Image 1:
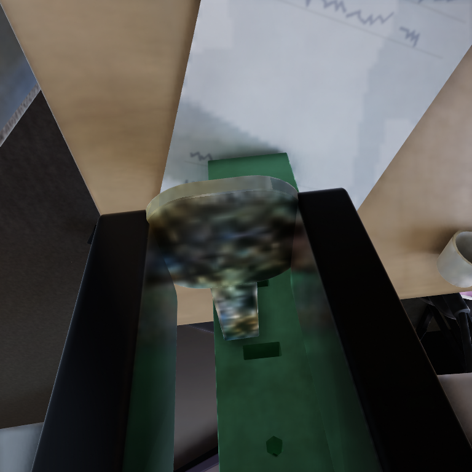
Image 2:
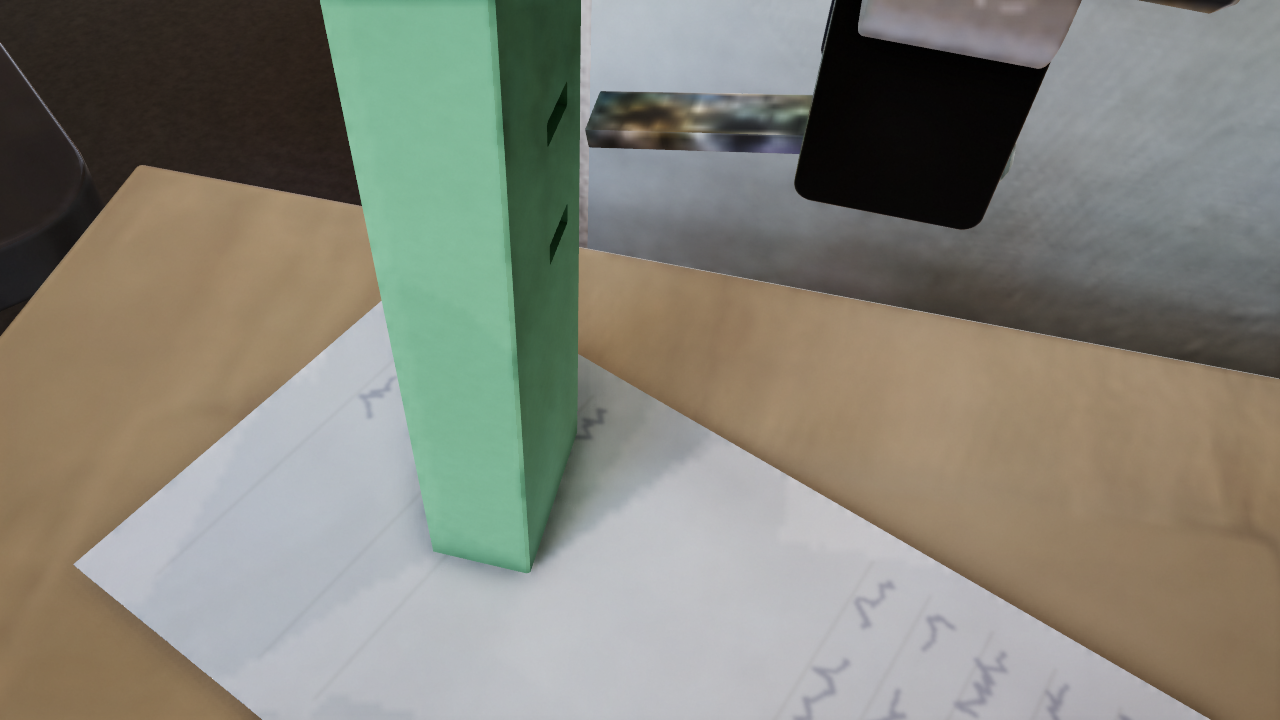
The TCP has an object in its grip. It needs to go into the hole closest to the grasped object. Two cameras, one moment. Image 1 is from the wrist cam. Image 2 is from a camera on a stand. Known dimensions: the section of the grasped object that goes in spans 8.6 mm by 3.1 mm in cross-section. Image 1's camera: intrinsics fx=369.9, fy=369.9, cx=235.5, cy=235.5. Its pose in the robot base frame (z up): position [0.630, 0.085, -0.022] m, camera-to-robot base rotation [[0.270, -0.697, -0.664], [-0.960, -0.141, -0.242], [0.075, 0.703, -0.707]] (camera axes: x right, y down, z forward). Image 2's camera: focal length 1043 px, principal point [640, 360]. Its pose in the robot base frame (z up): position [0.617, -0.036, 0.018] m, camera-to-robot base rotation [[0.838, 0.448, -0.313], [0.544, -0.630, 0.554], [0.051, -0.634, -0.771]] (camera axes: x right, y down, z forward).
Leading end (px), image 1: [241, 332]
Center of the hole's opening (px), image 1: [261, 350]
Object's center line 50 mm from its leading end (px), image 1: [223, 203]
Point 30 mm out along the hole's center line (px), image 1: [257, 273]
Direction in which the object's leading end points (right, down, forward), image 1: [0.06, 0.56, 0.83]
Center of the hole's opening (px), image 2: [557, 114]
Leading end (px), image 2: [594, 118]
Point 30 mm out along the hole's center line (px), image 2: [787, 157]
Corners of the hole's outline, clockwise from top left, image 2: [567, 80], [567, 105], [547, 148], [546, 123]
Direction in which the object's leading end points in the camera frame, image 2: [-0.97, -0.08, 0.25]
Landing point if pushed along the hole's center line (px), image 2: [567, 113]
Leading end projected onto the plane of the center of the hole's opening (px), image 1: [242, 340]

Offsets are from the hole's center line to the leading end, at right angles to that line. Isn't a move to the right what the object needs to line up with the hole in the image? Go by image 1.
Yes

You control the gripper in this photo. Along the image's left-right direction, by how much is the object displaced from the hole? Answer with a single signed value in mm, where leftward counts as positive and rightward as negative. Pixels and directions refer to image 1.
+5 mm

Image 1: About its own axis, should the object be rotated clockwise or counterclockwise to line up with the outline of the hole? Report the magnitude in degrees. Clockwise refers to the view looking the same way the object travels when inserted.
Clockwise, 2 degrees

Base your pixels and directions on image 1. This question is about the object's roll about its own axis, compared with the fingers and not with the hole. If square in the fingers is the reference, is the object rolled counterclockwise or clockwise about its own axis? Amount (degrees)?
Counterclockwise, 1 degree

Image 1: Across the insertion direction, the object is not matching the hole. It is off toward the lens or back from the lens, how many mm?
Back from the lens, 3 mm.

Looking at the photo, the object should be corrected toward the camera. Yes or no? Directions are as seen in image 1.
Yes

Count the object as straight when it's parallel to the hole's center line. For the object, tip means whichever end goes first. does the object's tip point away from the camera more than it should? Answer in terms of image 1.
yes

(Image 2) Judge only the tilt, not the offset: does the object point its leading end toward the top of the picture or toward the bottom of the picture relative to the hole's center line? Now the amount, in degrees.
Down, 8 degrees

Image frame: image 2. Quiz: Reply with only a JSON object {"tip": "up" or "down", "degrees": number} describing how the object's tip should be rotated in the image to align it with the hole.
{"tip": "up", "degrees": 8}
